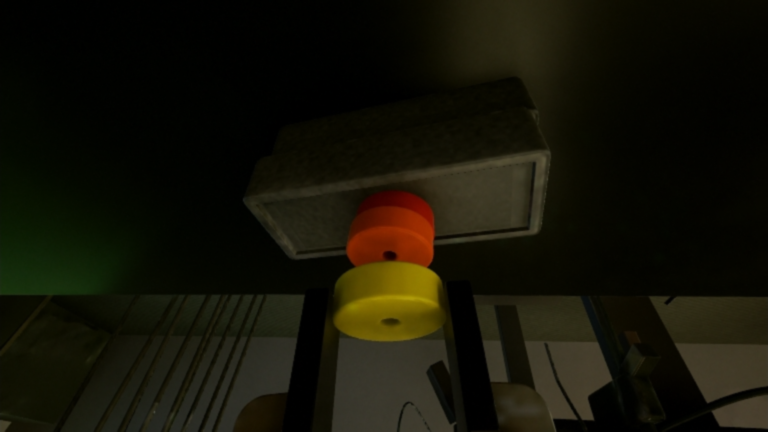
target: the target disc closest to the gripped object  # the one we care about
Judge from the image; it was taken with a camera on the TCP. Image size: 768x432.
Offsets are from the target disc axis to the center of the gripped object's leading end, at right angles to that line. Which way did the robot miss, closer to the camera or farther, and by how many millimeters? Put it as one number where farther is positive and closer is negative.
-11.1 mm
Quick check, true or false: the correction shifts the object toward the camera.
False
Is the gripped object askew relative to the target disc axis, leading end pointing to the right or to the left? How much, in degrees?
4.8° left
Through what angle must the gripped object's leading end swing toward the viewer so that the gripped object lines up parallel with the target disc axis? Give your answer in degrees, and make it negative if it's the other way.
-2.4
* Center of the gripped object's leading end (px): (388,287)
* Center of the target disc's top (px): (389,256)
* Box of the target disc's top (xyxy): [346, 228, 433, 279]
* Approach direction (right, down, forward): [0.06, -0.74, 0.67]
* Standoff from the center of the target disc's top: 19.8 mm
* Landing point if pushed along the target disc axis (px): (391,238)
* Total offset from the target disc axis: 11.1 mm
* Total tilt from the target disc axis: 5.3°
